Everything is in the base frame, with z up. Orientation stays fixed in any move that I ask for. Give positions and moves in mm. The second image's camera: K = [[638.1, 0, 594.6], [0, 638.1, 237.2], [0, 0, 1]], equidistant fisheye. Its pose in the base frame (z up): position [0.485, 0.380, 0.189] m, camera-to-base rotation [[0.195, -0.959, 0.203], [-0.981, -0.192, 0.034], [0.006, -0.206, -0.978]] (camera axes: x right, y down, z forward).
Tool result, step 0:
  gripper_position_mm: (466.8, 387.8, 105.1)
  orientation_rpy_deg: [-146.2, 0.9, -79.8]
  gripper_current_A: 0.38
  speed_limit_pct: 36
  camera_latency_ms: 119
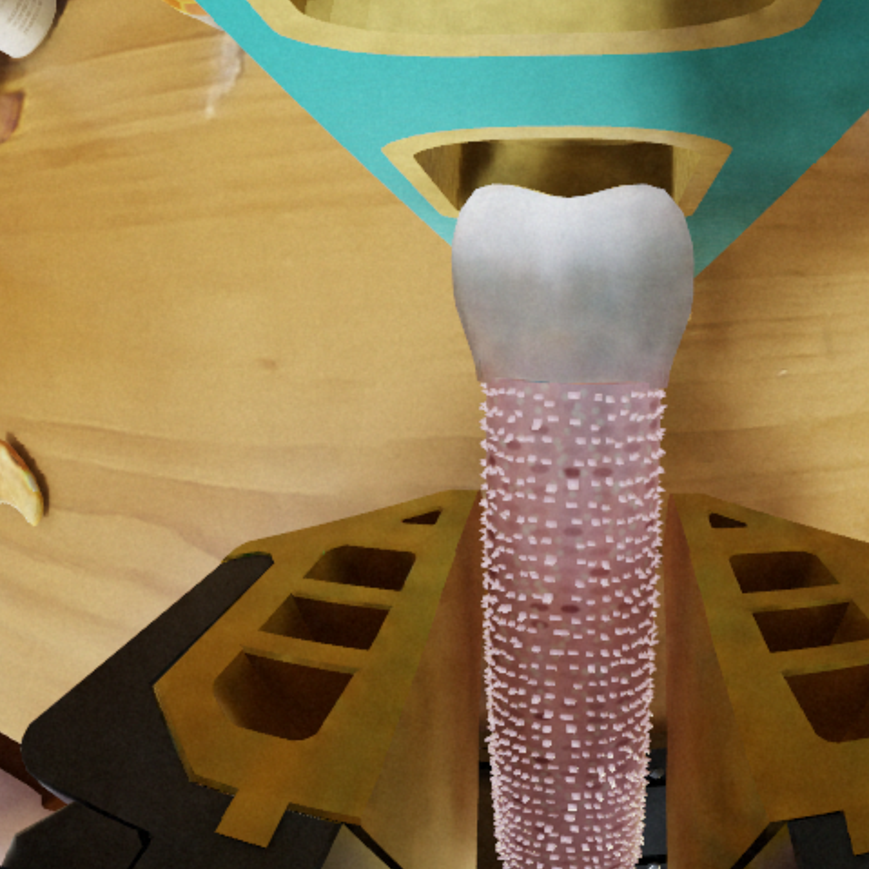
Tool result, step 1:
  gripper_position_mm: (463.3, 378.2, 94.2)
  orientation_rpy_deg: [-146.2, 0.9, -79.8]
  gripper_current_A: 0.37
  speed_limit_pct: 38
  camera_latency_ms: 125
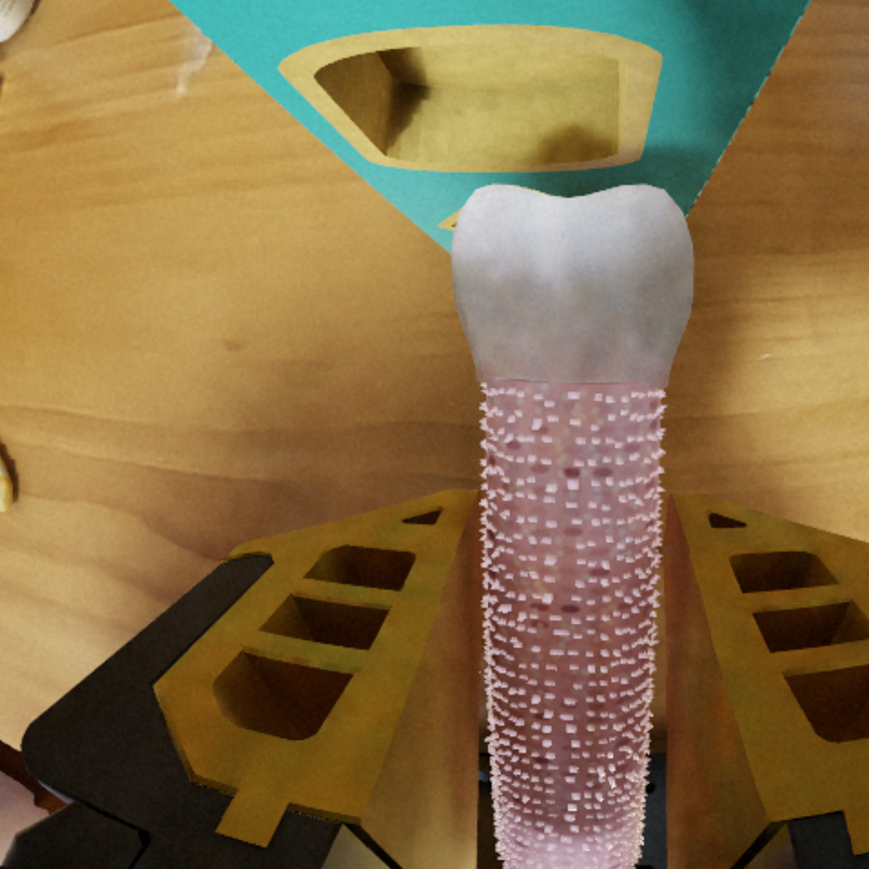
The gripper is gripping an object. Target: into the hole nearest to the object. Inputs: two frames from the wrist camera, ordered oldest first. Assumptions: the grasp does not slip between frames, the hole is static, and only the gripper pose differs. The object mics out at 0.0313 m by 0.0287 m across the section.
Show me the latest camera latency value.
125 ms

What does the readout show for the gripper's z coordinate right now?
94.2
